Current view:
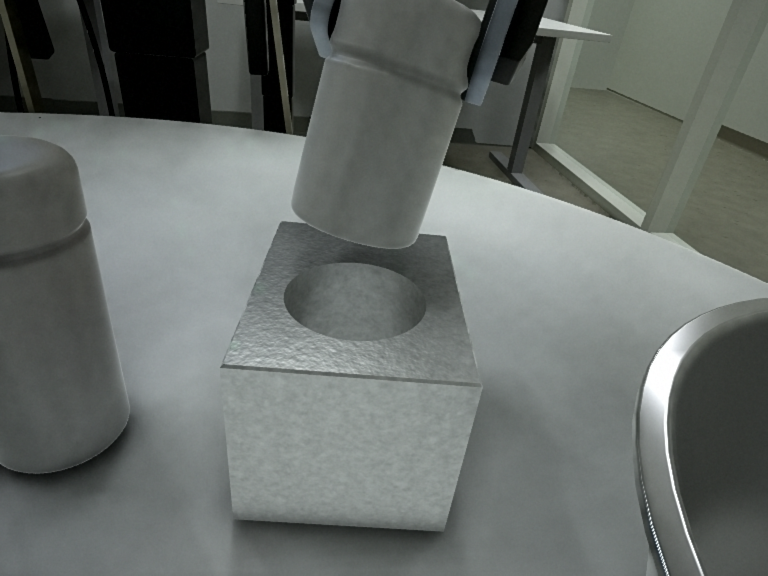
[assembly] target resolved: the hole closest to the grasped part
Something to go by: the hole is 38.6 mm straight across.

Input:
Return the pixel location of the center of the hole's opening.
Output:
(355, 297)
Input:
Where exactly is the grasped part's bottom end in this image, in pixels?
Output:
(352, 226)
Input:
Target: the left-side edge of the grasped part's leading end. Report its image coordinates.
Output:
(290, 209)
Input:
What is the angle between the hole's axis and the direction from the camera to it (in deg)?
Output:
57
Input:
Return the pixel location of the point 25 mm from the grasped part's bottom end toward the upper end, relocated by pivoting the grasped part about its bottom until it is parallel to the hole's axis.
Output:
(359, 139)
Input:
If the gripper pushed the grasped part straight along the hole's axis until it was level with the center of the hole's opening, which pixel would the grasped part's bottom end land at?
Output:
(349, 267)
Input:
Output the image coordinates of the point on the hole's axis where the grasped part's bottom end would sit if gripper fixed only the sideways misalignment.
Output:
(359, 254)
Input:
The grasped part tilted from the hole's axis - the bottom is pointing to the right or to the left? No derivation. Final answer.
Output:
left
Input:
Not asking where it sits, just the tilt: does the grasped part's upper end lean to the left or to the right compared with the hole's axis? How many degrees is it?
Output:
11° right
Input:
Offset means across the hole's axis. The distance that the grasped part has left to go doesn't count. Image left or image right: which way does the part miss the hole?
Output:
Image left
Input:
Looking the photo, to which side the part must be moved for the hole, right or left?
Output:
Right
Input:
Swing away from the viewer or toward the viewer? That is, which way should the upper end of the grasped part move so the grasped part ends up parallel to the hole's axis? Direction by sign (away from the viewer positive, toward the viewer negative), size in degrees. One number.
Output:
-11
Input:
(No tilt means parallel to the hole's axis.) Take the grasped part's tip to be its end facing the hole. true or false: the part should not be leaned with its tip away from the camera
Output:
false
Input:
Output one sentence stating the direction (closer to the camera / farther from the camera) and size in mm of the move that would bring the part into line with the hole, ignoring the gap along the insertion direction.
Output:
Move it 16 mm closer to the camera.
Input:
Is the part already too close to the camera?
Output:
No
